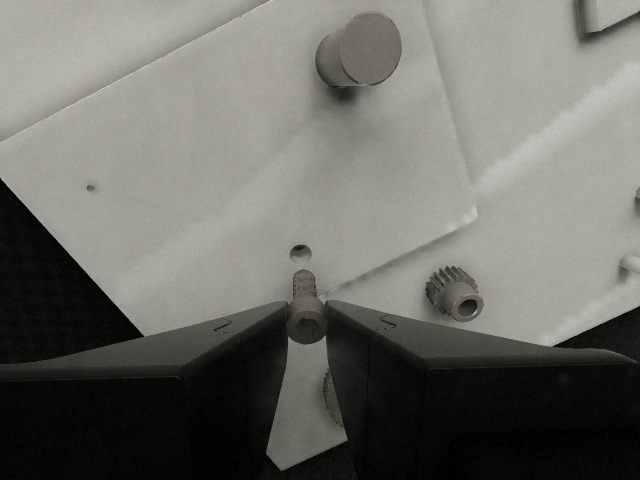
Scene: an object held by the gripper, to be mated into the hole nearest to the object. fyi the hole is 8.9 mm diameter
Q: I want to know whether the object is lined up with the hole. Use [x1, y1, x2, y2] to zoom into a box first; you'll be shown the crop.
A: [240, 250, 350, 360]
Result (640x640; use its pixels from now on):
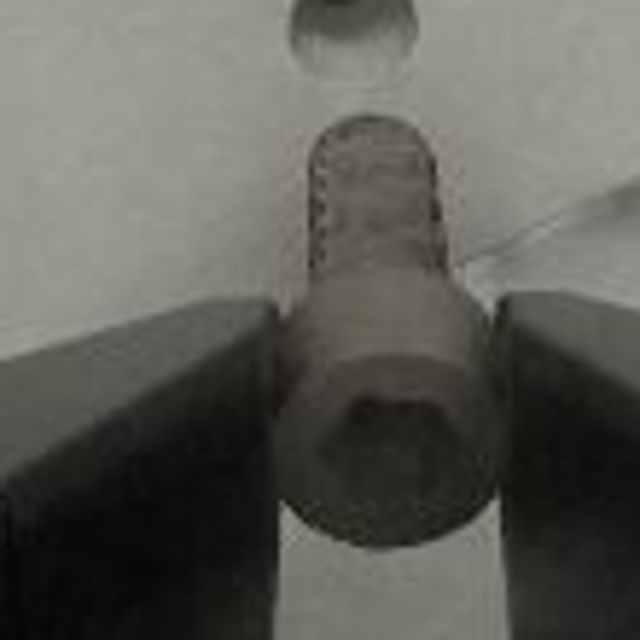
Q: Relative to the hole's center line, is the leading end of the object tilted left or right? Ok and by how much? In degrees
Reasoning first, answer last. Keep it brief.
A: Leading end at (371, 168)
20 mm back along its center line: (384, 356)
If it were straight, that would be at (412, 350)
The difference has a component of 28.0 px left
At about 18.31 px/mm, that's 28.0 / 18.31 = 1.5 mm
Its back end leans asin(1.5 / 20) = 4° that way, so its leading end points right
So: 4 degrees right
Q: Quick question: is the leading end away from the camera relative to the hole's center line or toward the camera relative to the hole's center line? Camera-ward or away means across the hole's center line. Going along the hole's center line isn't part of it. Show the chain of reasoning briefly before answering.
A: Leading end at (371, 168), hole at (353, 29)
Gap along the axis ≈ 16.6 mm
Pushed straight in, it lands at (346, 51)
Its miss has a component of 20.6 px away from the camera
Scale that way ≈ 12.58 px/mm
Offset = 20.6 / 12.58 = 1.6 mm
So: Away
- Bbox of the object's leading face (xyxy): [307, 112, 435, 223]
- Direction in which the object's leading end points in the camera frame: [-0.08, -0.41, 0.91]
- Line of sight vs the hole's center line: 27 degrees
